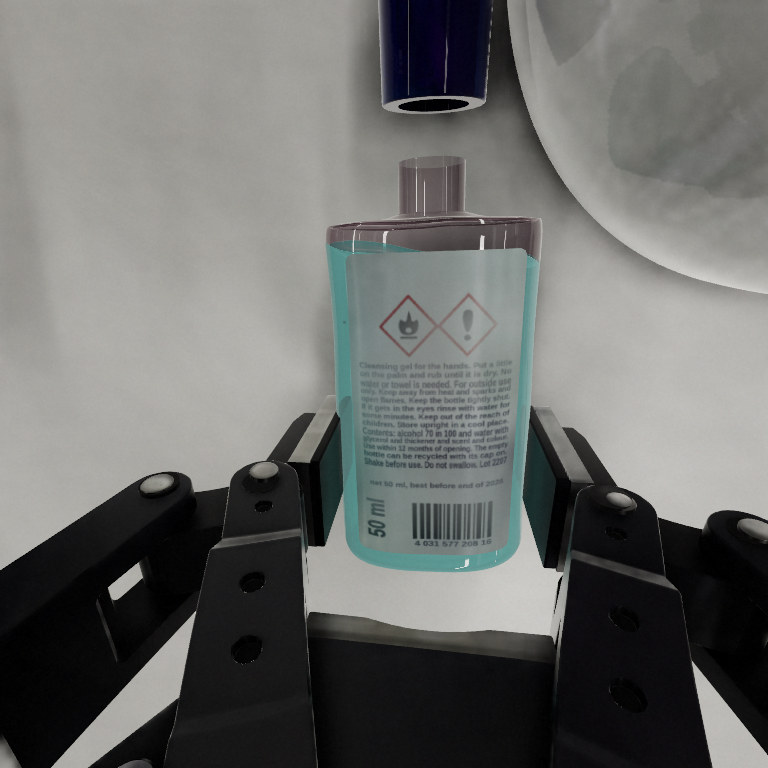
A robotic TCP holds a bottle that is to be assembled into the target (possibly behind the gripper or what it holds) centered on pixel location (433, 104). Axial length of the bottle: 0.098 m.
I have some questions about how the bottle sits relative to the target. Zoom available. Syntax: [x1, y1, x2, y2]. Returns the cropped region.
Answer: [270, 50, 640, 420]
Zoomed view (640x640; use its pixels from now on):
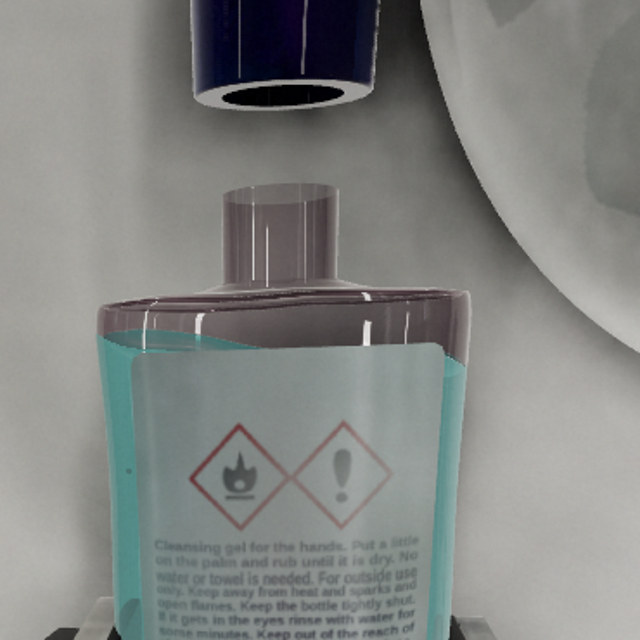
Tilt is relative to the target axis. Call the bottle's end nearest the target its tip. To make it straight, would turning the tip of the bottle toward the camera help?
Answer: Yes
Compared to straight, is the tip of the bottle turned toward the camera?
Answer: No
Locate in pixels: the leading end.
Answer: (279, 194)
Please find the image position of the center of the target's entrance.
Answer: (282, 94)
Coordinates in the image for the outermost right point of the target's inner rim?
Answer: (344, 90)
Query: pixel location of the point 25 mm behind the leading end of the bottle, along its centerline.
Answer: (279, 394)
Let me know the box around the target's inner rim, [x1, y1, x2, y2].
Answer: [222, 81, 344, 106]
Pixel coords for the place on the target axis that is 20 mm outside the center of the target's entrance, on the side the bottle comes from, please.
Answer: (281, 267)
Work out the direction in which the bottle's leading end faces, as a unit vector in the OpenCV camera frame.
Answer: [-0.03, -0.95, -0.30]
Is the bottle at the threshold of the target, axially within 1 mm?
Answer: no
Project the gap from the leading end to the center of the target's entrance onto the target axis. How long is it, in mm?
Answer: 11.2 mm
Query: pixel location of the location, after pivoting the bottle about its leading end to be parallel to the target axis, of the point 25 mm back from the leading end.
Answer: (278, 392)
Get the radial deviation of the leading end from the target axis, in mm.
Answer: 1.8 mm
